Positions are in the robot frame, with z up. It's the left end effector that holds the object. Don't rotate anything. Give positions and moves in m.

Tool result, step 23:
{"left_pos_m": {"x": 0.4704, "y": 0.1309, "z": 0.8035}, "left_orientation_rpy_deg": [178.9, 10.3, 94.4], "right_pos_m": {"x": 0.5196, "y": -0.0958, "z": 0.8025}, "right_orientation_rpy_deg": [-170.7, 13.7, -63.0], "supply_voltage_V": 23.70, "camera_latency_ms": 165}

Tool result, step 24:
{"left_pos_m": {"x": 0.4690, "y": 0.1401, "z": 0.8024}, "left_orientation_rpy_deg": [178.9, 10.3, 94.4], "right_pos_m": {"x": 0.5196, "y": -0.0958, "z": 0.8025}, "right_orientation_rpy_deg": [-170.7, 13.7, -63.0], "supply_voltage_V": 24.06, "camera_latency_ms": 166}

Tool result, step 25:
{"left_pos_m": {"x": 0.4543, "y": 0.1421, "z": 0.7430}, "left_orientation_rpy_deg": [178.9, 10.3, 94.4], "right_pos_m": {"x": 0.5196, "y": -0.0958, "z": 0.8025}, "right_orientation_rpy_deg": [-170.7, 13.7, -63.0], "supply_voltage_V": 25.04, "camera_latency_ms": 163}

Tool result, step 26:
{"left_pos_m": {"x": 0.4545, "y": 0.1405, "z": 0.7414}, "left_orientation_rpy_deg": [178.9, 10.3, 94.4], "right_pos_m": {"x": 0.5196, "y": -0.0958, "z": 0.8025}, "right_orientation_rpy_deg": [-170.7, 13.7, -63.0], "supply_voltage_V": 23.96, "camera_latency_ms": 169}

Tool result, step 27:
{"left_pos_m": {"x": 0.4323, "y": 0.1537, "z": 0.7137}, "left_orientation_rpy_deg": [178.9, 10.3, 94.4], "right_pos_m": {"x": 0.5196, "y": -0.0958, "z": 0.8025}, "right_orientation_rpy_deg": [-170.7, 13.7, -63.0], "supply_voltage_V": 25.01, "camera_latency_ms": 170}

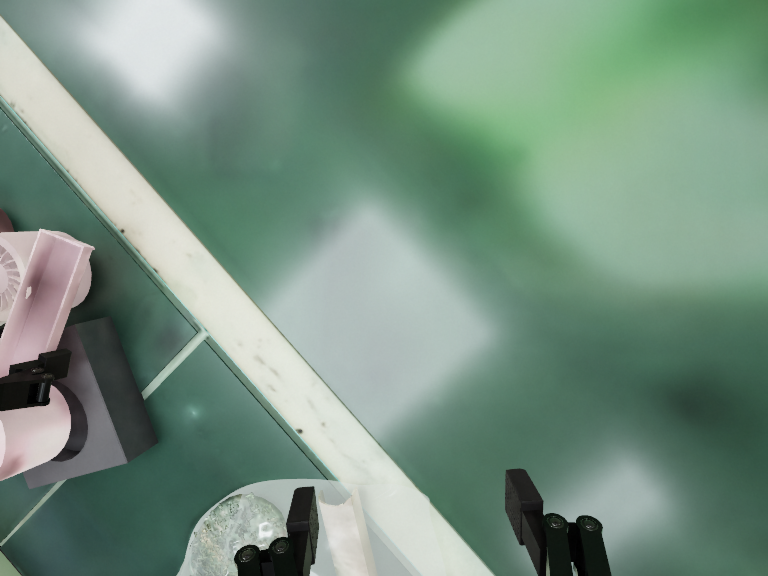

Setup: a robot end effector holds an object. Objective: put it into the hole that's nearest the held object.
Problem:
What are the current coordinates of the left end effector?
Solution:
{"x": 0.4323, "y": 0.1537, "z": 0.7137}

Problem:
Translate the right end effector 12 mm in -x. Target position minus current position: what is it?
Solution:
{"x": -0.0120, "y": 0.0000, "z": 0.0000}

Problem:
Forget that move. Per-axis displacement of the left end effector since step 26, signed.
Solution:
{"x": -0.0222, "y": 0.0132, "z": -0.0277}

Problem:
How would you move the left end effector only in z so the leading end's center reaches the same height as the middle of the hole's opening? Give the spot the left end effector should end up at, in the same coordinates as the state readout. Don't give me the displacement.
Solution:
{"x": 0.4323, "y": 0.1537, "z": 0.7053}
